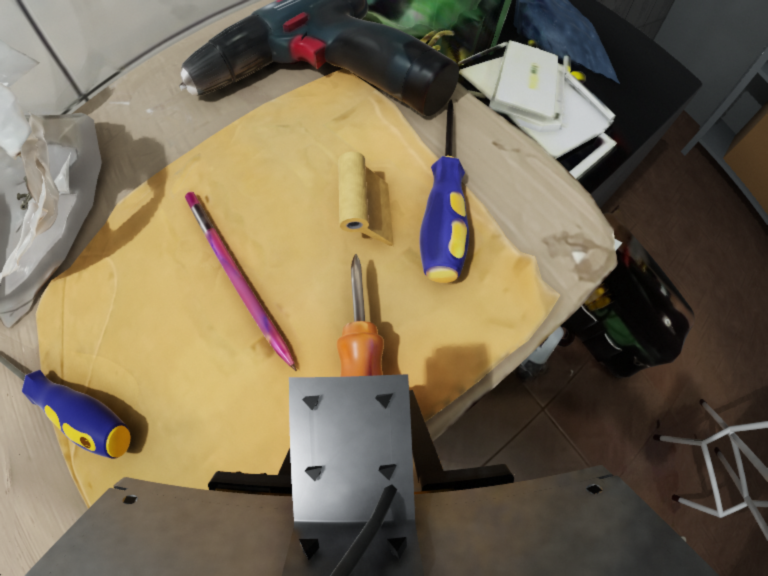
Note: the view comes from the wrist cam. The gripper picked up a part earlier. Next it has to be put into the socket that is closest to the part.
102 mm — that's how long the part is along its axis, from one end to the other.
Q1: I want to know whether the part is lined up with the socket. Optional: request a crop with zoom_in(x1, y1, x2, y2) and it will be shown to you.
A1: zoom_in(300, 190, 420, 310)
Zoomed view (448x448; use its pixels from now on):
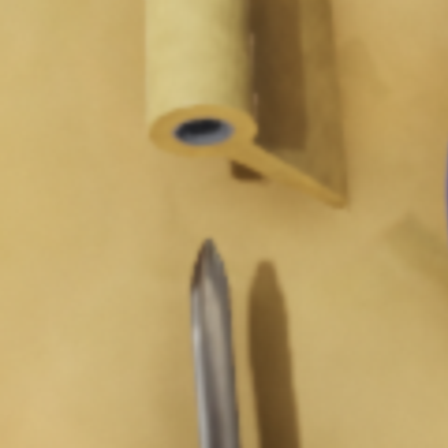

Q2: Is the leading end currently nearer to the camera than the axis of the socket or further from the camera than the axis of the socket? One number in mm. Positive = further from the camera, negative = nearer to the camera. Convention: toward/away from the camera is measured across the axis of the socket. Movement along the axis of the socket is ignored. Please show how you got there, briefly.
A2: Leading end at (207, 239), socket at (202, 131)
Gap along the axis ≈ 12.7 mm
Pushed straight in, it lands at (204, 161)
Its miss has a component of 29.4 px further from the camera
Scale that way ≈ 3.32 px/mm
Offset = 29.4 / 3.32 = 8.9 mm
Final answer: 8.9

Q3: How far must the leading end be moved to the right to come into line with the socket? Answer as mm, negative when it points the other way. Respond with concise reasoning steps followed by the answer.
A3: Leading end at (207, 239), socket at (202, 131)
Gap along the axis ≈ 12.7 mm
Pushed straight in, it lands at (204, 161)
Its miss has a component of 0.3 px to the right
Scale that way ≈ 6.89 px/mm
Offset = 0.3 / 6.89 = 0.0 mm
Final answer: 0.0
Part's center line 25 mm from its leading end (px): (214, 403)
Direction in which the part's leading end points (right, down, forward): [-0.06, -0.94, 0.35]
